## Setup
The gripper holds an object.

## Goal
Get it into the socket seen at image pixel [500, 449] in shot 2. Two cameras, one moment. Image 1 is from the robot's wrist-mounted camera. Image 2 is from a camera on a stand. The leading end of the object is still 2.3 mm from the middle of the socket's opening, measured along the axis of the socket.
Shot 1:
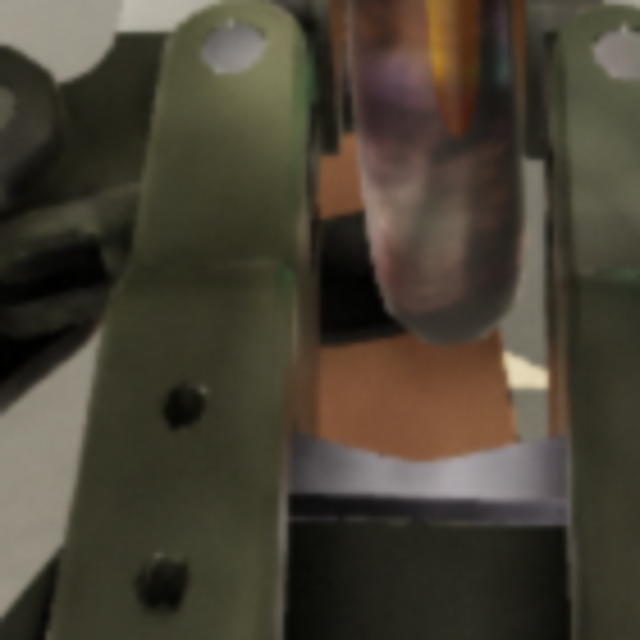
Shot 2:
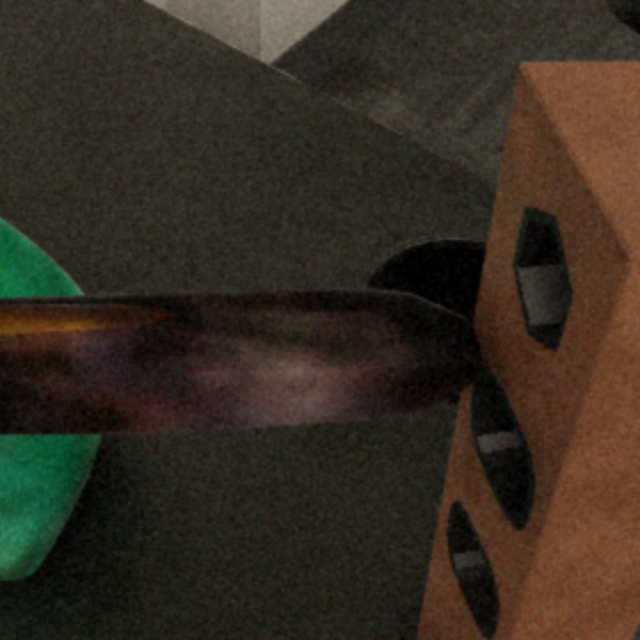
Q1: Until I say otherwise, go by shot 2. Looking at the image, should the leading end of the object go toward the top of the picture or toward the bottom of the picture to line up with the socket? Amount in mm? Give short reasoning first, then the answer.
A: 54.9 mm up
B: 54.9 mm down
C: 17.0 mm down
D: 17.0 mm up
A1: Leading end at [472, 350], socket at [500, 449]
Gap along the axis ≈ 2.3 mm
Pushed straight in, it lands at [485, 349]
Its miss has a component of 101.4 px toward the top of the picture
Scale that way ≈ 5.97 px/mm
Offset = 101.4 / 5.97 = 17.0 mm
=> C
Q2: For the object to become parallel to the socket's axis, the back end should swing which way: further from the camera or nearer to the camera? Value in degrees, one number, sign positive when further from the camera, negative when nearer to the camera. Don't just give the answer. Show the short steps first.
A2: If it were straight, the object would be seen about 70° from end-on
It's seen about 73° from end-on
Its back end leans 73 - 70 = 3° further from the camera, so its leading end points nearer to the camera
=> -3
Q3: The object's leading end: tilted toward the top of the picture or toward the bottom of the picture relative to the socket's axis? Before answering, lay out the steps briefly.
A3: Leading end at [472, 350]
50 mm back along its center line: [161, 355]
If it were straight, that would be at [168, 387]
The difference has a component of 34.4 px toward the top of the picture
At about 6.93 px/mm, that's 34.4 / 6.93 = 5.0 mm
Its back end leans asin(5.0 / 50) = 6° that way, so its leading end points toward the bottom of the picture
=> down
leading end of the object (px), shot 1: [452, 319]
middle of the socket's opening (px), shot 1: [362, 273]
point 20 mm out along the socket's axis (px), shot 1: [341, 185]
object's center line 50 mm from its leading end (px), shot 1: [447, 74]
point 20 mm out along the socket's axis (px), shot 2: [392, 466]
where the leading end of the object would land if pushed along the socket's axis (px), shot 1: [454, 329]
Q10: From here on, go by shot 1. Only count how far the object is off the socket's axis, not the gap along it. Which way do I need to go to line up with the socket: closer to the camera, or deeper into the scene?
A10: Deeper into the scene.
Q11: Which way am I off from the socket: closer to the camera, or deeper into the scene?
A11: Closer to the camera.
